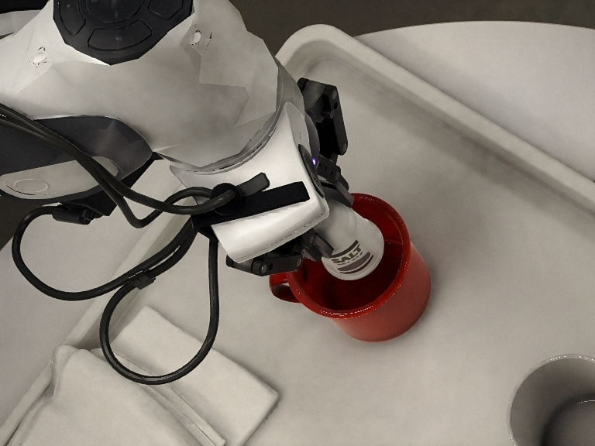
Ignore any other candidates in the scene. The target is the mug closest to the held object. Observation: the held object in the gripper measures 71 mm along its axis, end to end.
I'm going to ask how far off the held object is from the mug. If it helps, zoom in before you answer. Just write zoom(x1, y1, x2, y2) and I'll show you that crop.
zoom(230, 140, 460, 370)
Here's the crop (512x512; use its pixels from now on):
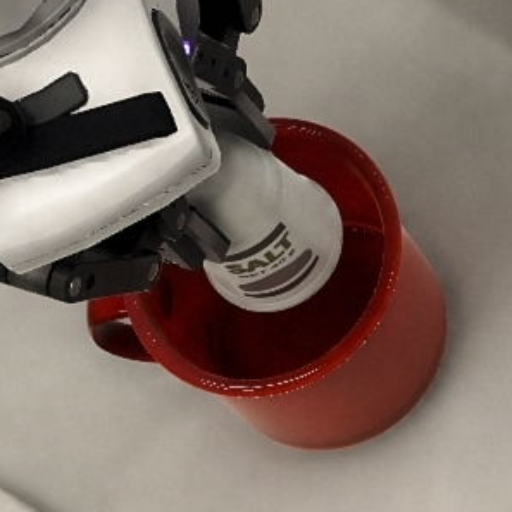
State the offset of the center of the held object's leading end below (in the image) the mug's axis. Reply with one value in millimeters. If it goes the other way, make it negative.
-1.9
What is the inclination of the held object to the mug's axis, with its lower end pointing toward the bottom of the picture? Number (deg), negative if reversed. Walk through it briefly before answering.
Lower end at (273, 242)
50 mm back along its center line: (221, 188)
If it were straight, that would be at (223, 187)
The difference has a component of 0.5 px toward the bottom of the picture
At about 3.1 px/mm, that's 0.5 / 3.1 = 0.2 mm
Its top leans asin(0.2 / 50) = 0° that way
Answer: 0
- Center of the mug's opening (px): (258, 253)
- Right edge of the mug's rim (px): (386, 237)
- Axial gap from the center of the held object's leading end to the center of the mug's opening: 2.4 mm
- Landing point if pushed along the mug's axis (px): (275, 245)
